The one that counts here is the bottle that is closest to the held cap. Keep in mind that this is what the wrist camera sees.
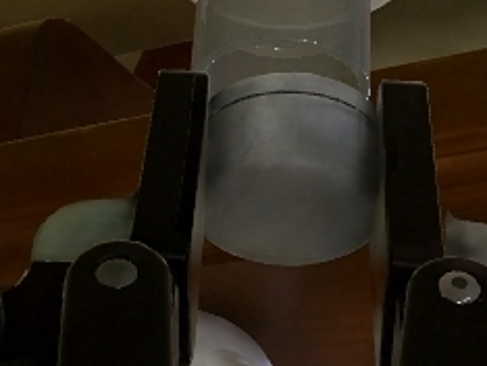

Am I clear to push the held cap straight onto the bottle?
No. Tilt the held cap's tail end 6 degrees farther from the camera, pivoting on its leading end. Move the held cap 0.17 cm left and 0.26 cm closer to the camera. Then push it straight on.
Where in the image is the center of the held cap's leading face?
(289, 129)
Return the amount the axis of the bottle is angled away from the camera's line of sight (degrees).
57
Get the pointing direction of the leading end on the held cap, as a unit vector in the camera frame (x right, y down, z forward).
[0.03, -0.73, 0.69]
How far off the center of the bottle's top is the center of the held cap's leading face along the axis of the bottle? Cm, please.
0.47 cm
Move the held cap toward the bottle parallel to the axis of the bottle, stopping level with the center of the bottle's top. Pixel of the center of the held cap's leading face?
(290, 101)
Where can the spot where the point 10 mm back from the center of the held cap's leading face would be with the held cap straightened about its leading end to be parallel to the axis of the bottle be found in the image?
(287, 190)
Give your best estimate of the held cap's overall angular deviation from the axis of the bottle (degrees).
7
